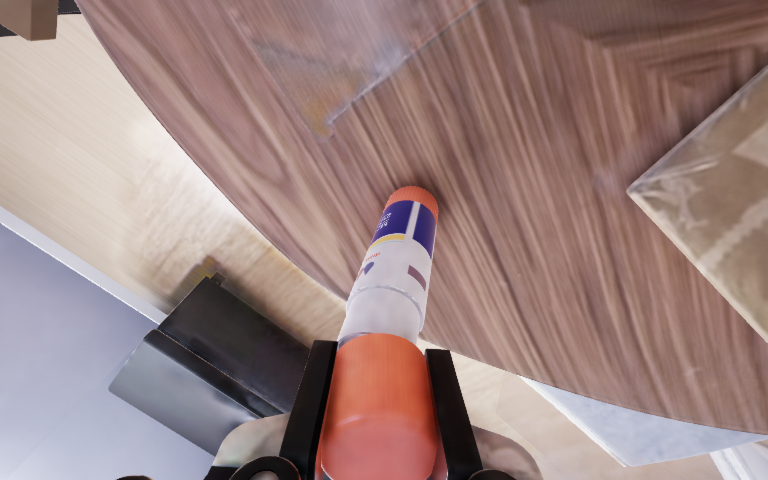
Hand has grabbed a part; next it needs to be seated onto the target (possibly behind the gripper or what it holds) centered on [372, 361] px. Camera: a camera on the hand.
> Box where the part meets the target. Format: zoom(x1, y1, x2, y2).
zoom(270, 250, 500, 480)
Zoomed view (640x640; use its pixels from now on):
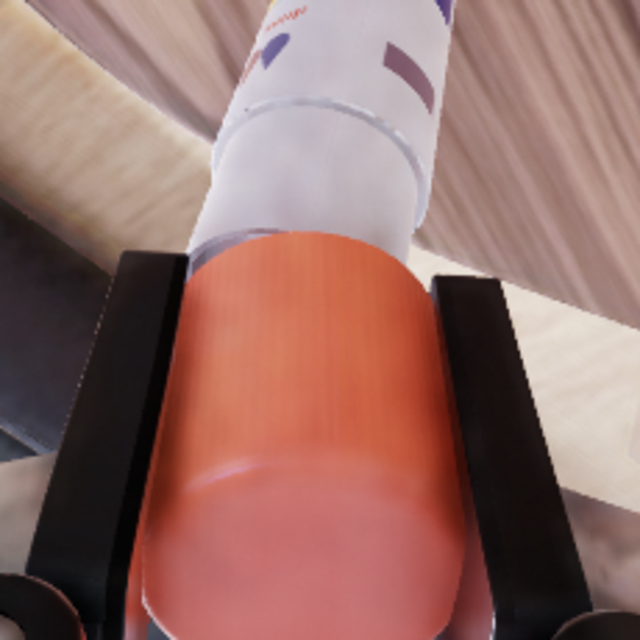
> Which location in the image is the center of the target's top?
[284, 310]
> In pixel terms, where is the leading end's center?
[303, 337]
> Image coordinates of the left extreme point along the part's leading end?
[169, 318]
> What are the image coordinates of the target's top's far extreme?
[268, 379]
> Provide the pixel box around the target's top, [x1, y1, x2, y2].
[175, 228, 396, 384]
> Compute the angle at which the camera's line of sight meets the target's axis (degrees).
51°
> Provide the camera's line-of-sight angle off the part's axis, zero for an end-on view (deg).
45°
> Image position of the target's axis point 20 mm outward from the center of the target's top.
[237, 490]
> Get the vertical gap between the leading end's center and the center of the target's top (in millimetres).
5 mm
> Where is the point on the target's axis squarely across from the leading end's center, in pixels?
[275, 347]
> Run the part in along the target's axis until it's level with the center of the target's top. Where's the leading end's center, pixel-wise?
[312, 300]
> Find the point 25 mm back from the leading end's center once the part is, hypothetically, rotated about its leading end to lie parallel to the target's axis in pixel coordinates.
[242, 595]
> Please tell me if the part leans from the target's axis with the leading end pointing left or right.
left
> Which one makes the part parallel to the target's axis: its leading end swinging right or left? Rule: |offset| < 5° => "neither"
right
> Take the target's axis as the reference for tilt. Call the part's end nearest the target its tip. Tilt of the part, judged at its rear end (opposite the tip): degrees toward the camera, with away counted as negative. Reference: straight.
9°
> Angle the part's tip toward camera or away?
toward
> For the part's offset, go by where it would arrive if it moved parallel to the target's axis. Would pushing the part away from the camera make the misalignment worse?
No
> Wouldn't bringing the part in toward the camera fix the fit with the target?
No
